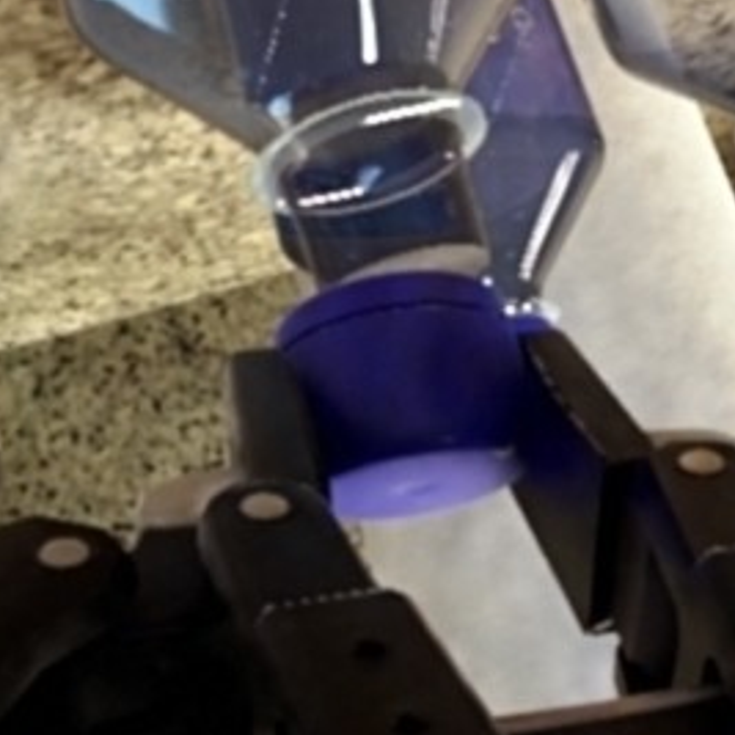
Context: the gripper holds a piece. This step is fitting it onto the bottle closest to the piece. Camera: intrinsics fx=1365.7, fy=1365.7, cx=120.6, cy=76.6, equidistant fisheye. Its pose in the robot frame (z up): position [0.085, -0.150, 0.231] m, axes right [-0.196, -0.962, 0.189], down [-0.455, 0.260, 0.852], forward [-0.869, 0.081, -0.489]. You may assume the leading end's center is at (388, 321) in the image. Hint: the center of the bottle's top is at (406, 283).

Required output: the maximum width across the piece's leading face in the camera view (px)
236
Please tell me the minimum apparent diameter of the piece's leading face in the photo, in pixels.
93
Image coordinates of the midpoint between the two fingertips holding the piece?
(394, 410)
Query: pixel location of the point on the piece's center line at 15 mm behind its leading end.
(406, 434)
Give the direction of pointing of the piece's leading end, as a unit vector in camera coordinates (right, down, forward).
[-0.05, -0.82, 0.57]
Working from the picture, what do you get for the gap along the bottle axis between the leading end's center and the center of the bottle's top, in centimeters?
0.60
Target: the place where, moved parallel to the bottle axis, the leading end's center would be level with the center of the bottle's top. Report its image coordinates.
(376, 276)
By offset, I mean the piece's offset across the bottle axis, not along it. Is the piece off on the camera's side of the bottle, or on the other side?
the camera's side
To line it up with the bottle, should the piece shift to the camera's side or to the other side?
the other side
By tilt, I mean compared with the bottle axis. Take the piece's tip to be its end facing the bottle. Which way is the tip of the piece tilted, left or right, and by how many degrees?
Right, 6.2 degrees
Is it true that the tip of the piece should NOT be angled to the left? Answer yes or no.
no
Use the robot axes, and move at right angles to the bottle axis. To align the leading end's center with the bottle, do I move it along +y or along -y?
-y
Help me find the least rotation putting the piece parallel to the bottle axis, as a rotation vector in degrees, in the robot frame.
[7, -7, 0]
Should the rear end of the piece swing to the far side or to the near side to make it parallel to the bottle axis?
far side
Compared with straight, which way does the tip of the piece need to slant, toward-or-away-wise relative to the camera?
Toward the camera
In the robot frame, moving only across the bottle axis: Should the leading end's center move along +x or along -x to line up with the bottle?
-x
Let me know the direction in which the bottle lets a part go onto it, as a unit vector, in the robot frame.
[0.00, 0.00, -1.00]
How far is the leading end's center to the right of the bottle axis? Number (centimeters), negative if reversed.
-0.35
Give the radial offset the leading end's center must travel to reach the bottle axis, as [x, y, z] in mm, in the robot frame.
[-5.9, -3.9, 0.0]
